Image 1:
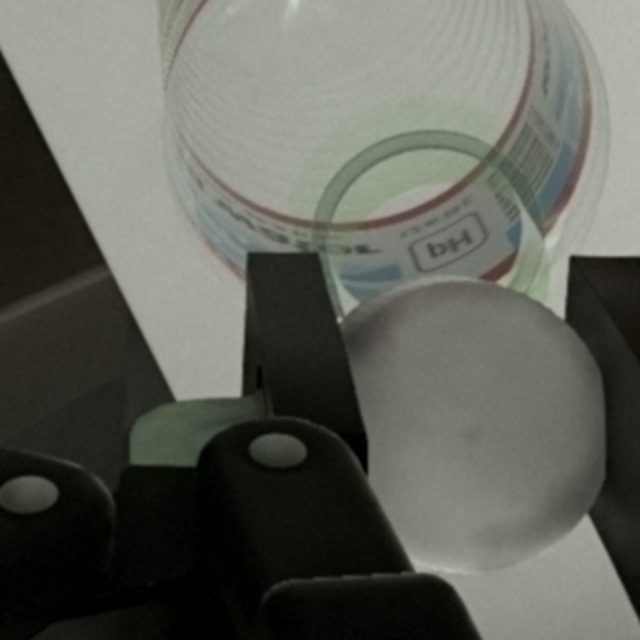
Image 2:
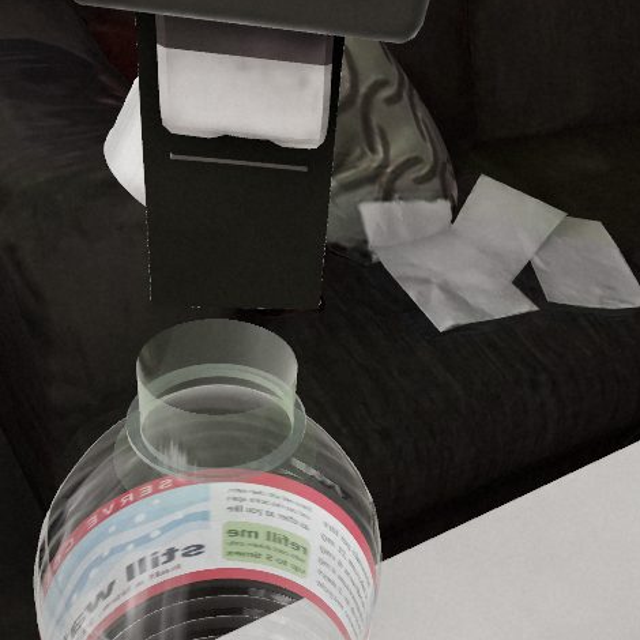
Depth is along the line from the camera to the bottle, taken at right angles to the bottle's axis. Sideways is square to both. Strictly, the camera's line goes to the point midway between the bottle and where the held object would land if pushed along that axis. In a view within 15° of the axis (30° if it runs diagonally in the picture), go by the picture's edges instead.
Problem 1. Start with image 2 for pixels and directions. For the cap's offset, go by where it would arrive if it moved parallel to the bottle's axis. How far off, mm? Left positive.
1.5 mm
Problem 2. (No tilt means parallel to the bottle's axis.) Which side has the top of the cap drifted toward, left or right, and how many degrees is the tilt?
Right, 23°
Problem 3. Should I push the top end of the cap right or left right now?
Left
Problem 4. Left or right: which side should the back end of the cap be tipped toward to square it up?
Left
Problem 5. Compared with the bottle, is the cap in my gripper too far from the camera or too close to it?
It's too far from the camera.
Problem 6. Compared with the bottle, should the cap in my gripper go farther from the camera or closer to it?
It should go closer to the camera.
